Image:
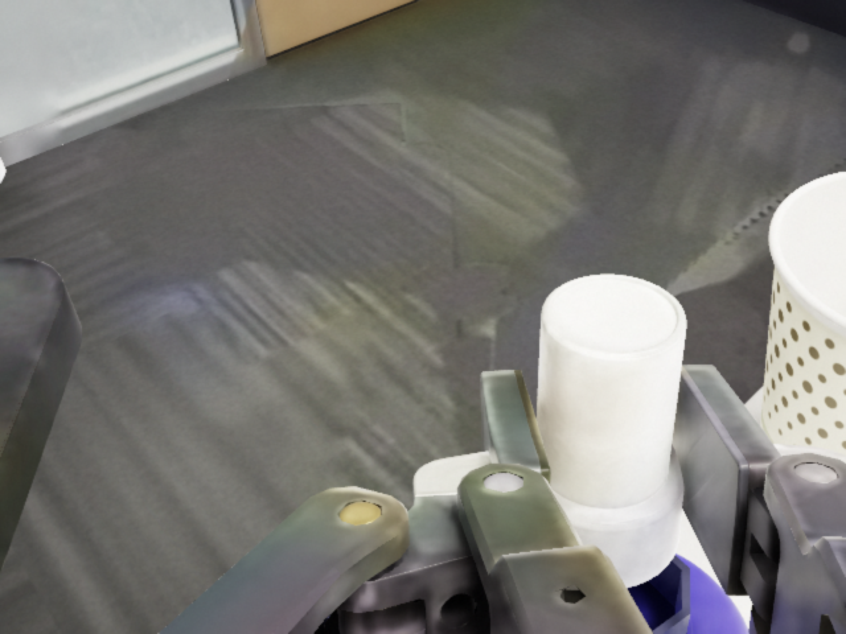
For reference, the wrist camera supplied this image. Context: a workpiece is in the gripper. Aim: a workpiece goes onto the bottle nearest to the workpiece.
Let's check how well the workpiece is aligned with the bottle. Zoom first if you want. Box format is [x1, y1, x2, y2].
[360, 154, 840, 634]
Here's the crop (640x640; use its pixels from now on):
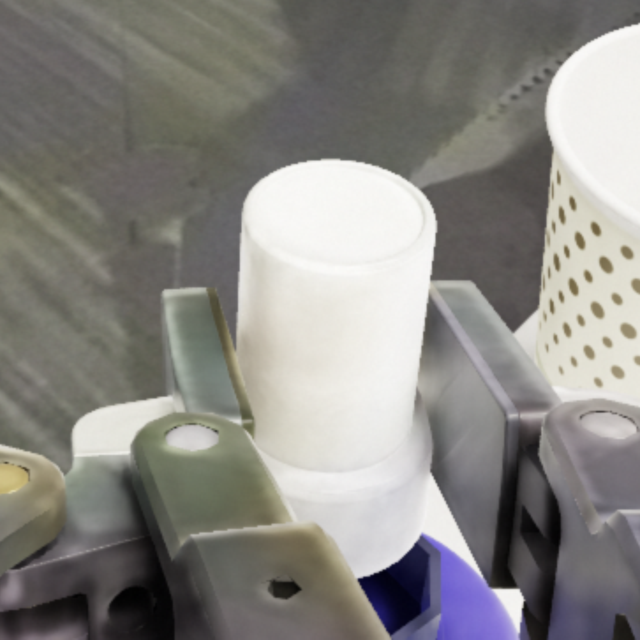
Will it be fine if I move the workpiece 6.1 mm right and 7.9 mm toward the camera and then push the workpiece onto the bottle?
No. Swing the workpiece's top 5 degrees toward the camera, pivoting on its leading end. Then make that move, and slide it straight on.
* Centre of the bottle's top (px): [354, 571]
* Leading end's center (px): [314, 495]
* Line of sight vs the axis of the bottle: 34 degrees
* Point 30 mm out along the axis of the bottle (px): [372, 422]
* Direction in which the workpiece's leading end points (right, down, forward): [0.04, 0.80, 0.59]
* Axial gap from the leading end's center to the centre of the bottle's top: 4.3 mm
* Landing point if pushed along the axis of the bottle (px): [313, 515]
